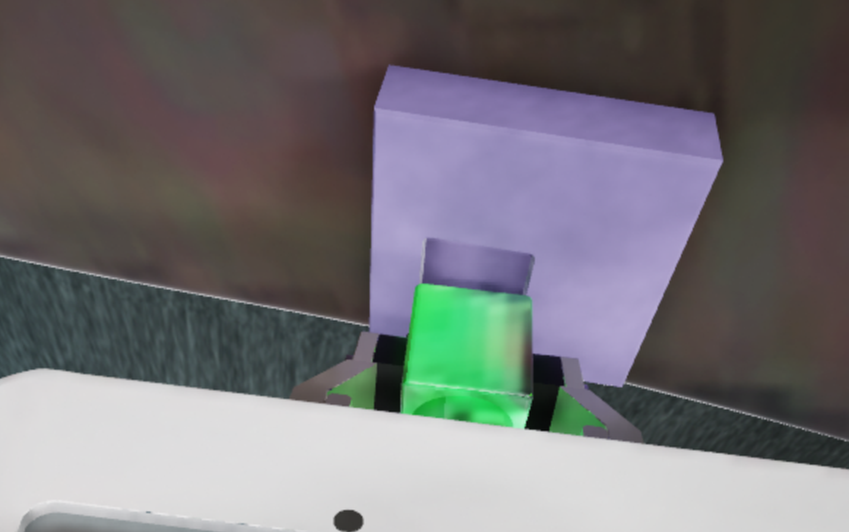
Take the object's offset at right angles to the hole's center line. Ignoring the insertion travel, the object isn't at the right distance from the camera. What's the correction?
Move it farther from the camera.
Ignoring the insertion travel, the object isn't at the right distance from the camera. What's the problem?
It's too close to the camera.
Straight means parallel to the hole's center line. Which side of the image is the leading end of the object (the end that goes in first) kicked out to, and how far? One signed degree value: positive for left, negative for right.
3°
